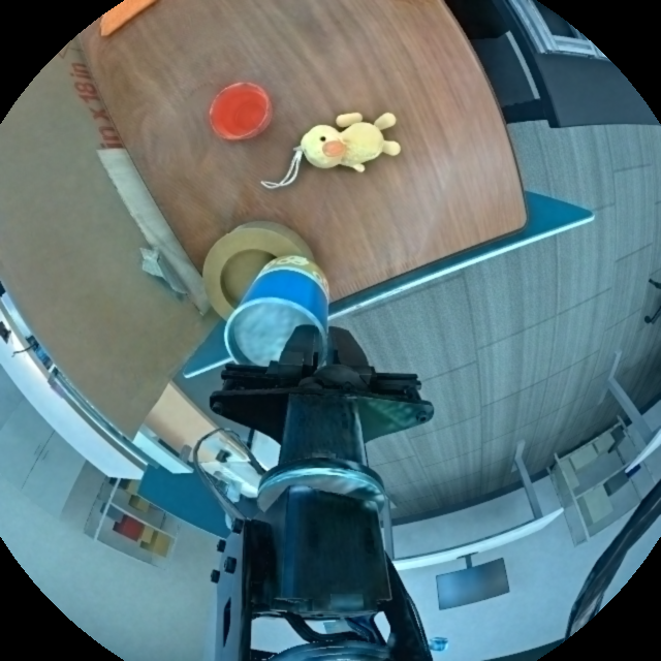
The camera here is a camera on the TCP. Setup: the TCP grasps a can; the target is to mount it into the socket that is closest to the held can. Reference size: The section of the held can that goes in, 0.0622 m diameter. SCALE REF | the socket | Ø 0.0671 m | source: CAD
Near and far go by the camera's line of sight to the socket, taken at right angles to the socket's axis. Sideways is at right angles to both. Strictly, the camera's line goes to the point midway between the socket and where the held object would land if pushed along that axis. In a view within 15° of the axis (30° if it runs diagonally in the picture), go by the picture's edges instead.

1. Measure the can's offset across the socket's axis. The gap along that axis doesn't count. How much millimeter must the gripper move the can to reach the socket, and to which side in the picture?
30 mm to the left
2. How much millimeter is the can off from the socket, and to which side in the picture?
30 mm to the right
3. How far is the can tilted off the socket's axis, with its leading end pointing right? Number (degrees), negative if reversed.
0
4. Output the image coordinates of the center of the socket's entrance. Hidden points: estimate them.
(255, 285)
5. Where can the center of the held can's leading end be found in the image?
(292, 290)
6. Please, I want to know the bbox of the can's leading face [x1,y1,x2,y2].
[256, 255, 329, 321]
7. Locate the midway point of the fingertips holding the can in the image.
(322, 342)
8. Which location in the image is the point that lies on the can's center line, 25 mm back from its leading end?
(287, 304)
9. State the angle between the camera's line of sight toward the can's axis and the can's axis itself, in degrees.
27
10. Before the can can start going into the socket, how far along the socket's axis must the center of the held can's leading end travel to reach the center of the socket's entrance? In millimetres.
3 mm
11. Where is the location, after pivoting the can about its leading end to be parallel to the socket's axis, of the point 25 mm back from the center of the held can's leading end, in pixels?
(287, 304)
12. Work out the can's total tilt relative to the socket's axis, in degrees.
0
